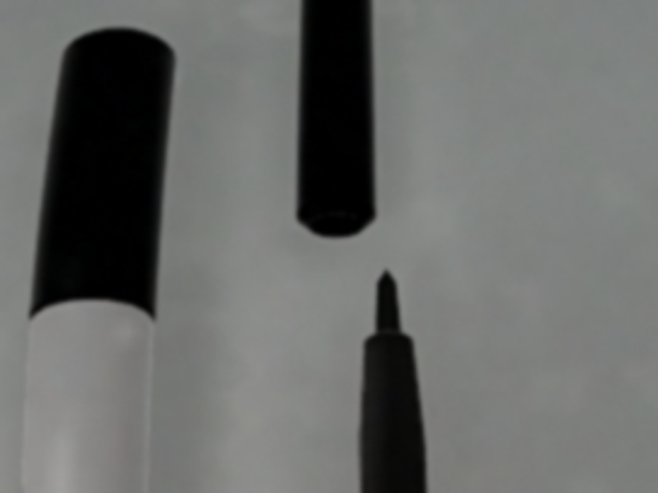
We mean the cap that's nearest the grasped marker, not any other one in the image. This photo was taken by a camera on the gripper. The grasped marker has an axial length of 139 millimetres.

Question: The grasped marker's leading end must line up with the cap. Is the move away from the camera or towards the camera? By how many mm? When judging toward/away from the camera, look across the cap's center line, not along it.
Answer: 0.9 mm away

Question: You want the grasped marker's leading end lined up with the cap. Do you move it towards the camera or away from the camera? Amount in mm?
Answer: 0.9 mm away

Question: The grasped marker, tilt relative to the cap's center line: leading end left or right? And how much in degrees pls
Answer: 1° left
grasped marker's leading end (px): [386, 268]
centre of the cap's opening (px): [336, 225]
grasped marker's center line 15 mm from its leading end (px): [389, 379]
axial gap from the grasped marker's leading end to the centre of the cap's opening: 6.9 mm
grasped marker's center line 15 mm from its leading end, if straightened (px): [388, 379]
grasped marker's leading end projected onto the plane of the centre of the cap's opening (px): [385, 222]
